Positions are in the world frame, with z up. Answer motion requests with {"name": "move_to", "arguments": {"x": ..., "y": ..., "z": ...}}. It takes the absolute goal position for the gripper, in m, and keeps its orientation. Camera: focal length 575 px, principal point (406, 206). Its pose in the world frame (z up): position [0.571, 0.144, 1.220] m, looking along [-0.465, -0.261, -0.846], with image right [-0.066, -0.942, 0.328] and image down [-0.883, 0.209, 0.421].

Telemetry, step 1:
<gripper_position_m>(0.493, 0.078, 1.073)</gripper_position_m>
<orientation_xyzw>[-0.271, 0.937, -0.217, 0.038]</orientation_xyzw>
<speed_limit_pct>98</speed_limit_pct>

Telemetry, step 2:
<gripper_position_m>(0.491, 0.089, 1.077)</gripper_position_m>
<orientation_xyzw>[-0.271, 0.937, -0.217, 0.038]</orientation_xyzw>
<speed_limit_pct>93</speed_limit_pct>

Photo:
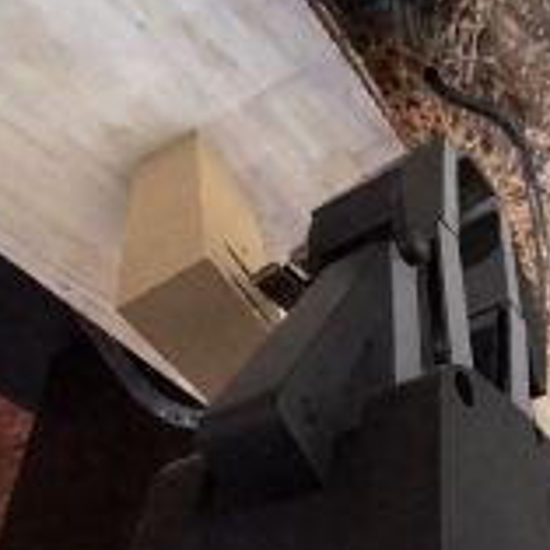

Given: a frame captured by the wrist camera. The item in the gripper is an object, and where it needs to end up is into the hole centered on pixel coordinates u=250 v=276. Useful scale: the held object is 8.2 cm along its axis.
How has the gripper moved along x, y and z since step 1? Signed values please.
(-0.002, 0.011, 0.004)
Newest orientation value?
[-0.271, 0.937, -0.217, 0.038]
